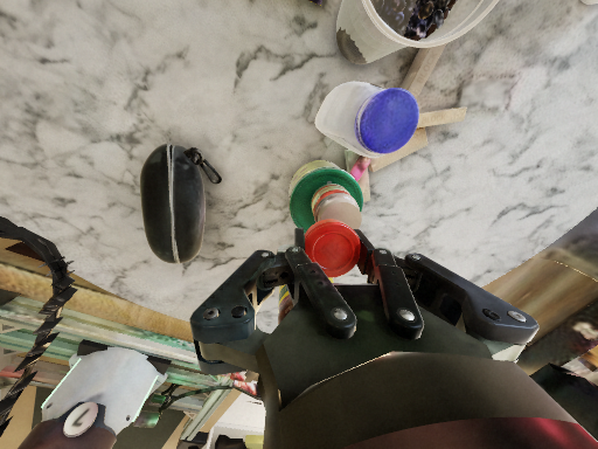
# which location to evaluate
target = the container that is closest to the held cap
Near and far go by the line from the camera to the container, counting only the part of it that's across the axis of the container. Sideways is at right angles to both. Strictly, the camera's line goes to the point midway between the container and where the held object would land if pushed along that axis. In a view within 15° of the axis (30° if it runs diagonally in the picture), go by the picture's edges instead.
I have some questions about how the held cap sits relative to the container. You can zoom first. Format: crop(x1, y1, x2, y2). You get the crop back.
crop(270, 170, 390, 290)
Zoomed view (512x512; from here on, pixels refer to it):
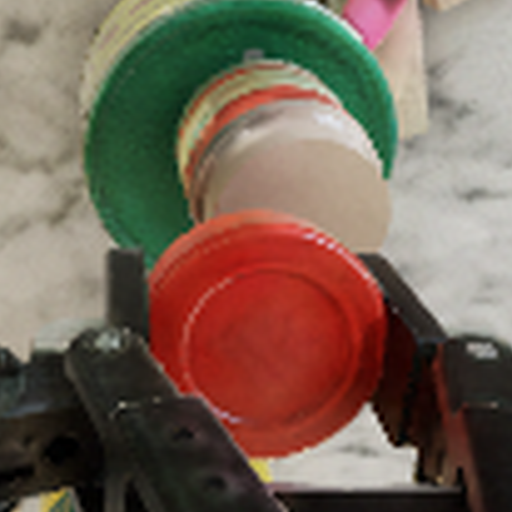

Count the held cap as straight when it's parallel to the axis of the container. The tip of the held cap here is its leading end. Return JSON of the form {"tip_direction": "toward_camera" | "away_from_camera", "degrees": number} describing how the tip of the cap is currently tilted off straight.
{"tip_direction": "away_from_camera", "degrees": 13}

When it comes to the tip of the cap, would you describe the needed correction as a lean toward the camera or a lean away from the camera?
Toward

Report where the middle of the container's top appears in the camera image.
(302, 224)

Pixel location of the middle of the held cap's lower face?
(252, 322)

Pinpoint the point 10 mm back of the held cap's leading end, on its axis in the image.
(262, 341)

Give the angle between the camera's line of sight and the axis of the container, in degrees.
30°

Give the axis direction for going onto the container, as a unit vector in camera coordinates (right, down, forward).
[-0.06, -0.45, 0.89]

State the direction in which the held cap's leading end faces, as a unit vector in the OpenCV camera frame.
[-0.03, -0.24, 0.97]

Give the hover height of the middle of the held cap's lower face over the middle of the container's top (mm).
28.8 mm

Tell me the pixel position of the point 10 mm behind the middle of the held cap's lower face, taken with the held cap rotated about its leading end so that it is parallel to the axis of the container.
(262, 353)

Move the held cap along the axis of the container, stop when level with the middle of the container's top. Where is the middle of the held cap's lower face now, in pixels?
(226, 251)

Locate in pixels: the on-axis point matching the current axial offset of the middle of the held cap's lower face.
(340, 292)
